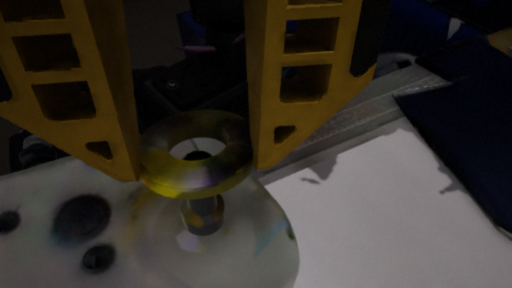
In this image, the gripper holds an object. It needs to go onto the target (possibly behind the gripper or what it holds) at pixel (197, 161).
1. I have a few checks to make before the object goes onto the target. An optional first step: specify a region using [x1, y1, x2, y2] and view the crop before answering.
[60, 80, 250, 270]
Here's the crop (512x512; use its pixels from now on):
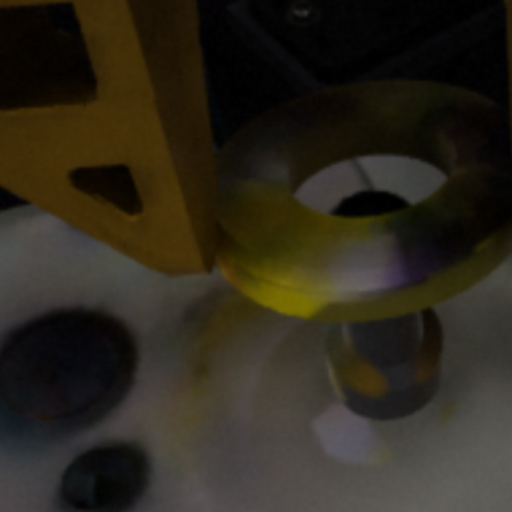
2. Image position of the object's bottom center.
[377, 206]
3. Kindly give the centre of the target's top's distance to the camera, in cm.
14.8 cm
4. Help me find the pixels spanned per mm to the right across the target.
8.8
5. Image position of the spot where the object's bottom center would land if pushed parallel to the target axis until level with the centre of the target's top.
[382, 256]
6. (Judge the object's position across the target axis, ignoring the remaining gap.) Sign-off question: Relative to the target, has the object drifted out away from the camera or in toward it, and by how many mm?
In toward the camera, 5 mm
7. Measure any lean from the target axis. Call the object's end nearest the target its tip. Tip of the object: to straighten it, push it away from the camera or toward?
Away
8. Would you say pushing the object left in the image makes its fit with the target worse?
No
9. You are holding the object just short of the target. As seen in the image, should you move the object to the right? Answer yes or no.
No
